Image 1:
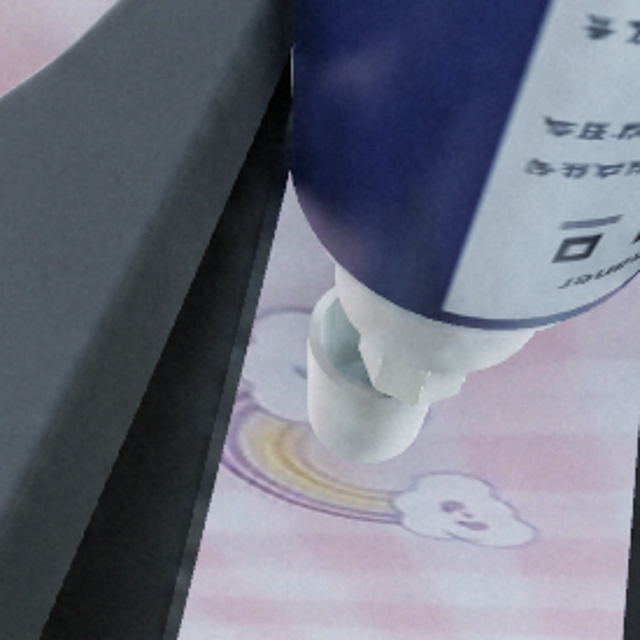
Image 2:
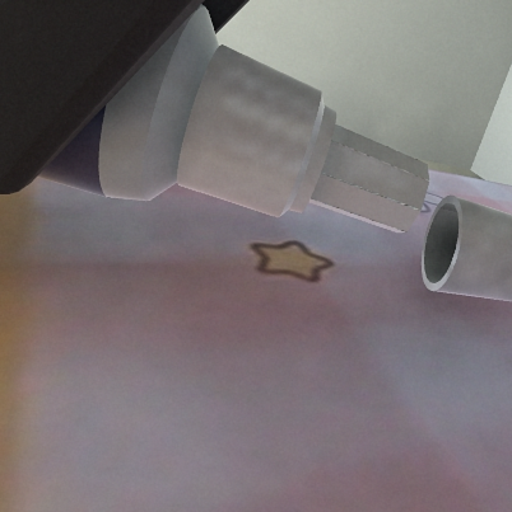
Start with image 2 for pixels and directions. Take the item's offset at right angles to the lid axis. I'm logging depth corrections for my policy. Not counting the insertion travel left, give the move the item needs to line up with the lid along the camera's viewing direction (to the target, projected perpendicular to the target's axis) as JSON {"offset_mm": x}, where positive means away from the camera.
{"offset_mm": -2}
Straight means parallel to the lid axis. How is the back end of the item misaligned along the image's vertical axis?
Tilted up
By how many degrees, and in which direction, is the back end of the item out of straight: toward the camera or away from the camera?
2°, toward the camera
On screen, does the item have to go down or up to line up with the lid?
Down
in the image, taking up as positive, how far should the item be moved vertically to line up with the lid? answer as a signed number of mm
-7 mm
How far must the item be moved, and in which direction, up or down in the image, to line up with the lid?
7 mm down
